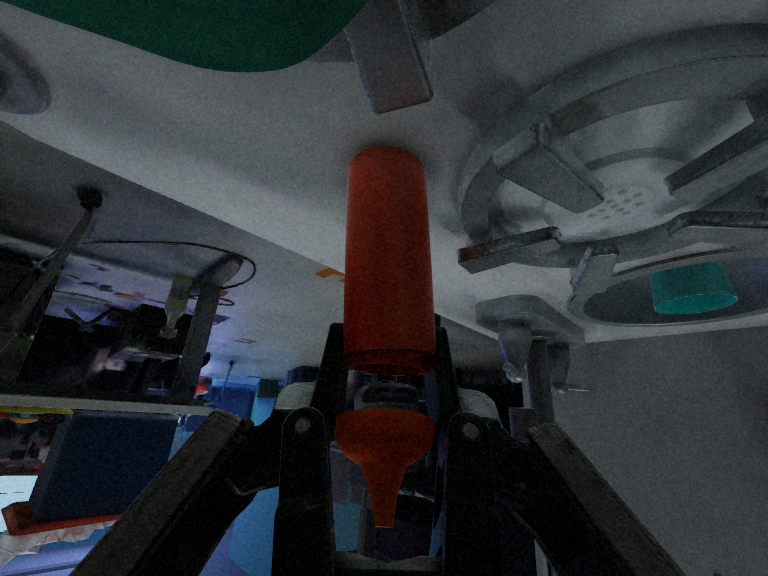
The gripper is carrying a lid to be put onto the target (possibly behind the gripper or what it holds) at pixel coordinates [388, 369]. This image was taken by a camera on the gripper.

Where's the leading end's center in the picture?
(384, 423)
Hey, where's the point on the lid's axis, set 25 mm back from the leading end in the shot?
(380, 509)
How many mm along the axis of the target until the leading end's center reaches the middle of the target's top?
18.0 mm
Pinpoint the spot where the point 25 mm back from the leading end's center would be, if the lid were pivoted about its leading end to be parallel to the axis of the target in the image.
(379, 508)
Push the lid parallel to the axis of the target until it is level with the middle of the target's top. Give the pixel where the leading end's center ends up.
(387, 369)
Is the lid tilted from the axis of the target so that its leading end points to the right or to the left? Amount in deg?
left, 0.6°
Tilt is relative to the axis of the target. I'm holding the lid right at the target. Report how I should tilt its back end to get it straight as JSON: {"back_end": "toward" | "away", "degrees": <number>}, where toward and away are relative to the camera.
{"back_end": "away", "degrees": 15.7}
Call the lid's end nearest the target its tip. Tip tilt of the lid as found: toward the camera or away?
As found, the tip is tilted 15.7° away from the camera.
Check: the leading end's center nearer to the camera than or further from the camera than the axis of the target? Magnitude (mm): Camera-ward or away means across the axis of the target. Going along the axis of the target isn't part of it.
Hard to tell from this view: somewhere between 7.0 mm nearer and 4.0 mm further. A closer look or another angle would help.
